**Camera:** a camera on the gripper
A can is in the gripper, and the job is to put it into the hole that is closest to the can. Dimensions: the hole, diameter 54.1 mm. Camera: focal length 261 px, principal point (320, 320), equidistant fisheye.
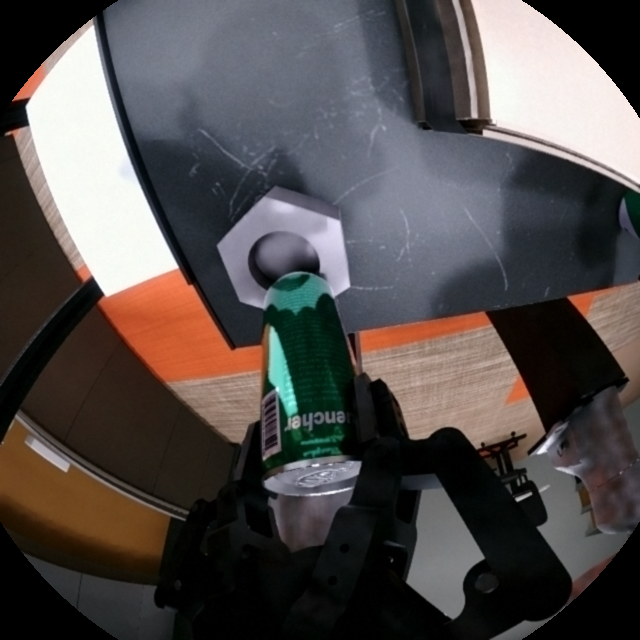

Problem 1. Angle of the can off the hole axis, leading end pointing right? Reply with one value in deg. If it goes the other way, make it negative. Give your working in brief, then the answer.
Leading end at (299, 298)
50 mm back along its center line: (305, 345)
If it were straight, that would be at (290, 346)
The difference has a component of 13.9 px right
At about 1.65 px/mm, that's 13.9 / 1.65 = 8.4 mm
Its back end leans asin(8.4 / 50) = 10° that way, so its leading end points left
Answer: -10

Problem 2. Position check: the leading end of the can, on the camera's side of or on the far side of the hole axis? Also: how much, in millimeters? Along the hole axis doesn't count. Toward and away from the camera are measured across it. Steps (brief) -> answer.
Leading end at (299, 298), hole at (283, 265)
Gap along the axis ≈ 8.8 mm
Pushed straight in, it lands at (300, 291)
Its miss has a component of 21.5 px away from the camera
Scale that way ≈ 1.12 px/mm
Offset = 21.5 / 1.12 = 19.2 mm
Answer: 19.2 mm to the far side

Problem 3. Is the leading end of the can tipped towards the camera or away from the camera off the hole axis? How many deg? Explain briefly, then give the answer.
Leading end at (299, 298)
50 mm back along its center line: (305, 345)
If it were straight, that would be at (290, 346)
The difference has a component of 3.1 px towards the camera
At about 1.15 px/mm, that's 3.1 / 1.15 = 2.7 mm
Its back end leans asin(2.7 / 50) = 3° that way, so its leading end points away from the camera
Answer: 3° away

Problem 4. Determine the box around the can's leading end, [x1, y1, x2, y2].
[268, 271, 330, 322]

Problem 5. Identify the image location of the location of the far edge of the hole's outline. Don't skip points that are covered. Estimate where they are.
(276, 294)

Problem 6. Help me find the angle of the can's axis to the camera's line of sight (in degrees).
35

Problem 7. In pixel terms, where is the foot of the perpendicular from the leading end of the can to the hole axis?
(281, 271)

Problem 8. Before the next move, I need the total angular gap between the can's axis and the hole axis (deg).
10

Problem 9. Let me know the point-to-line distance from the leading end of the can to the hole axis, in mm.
26.1
